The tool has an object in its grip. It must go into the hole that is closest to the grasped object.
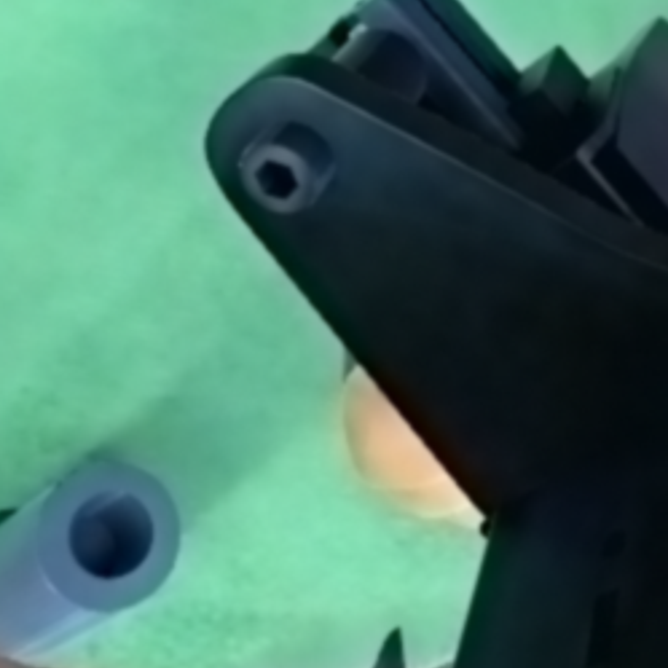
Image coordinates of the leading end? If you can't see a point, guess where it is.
(384, 388)
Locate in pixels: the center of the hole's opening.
(112, 533)
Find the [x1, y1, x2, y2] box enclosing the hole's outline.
[68, 490, 153, 578]
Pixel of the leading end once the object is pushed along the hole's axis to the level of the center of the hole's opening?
(107, 554)
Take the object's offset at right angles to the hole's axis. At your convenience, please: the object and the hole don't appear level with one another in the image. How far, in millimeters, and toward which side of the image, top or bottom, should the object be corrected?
Toward the top, 3 mm
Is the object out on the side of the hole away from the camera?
No
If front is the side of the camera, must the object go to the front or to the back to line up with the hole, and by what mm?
To the back, 3 mm.
